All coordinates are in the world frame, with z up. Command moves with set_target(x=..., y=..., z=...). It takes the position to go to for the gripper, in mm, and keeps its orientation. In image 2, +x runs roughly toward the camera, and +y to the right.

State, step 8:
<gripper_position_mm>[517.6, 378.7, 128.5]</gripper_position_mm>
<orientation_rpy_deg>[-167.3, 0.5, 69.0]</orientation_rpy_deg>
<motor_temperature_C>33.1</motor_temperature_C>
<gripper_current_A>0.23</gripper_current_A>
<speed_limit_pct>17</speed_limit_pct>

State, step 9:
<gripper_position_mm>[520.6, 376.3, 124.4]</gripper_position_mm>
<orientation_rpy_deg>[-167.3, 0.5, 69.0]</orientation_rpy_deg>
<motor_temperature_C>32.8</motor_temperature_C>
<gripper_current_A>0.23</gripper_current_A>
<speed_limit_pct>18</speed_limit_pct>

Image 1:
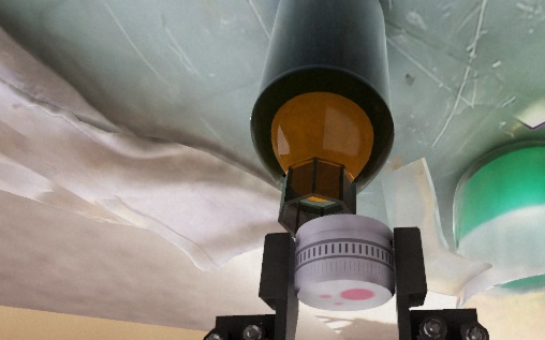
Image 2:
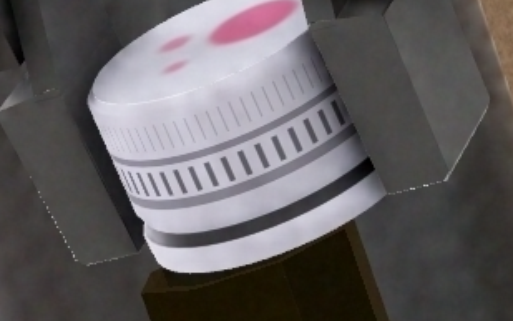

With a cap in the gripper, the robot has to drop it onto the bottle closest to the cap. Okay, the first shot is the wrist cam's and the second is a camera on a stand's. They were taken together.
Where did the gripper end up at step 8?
[517.6, 378.7, 128.5]
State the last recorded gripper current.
0.23 A
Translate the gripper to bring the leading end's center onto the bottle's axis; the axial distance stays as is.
set_target(x=515.1, y=369.6, z=124.4)
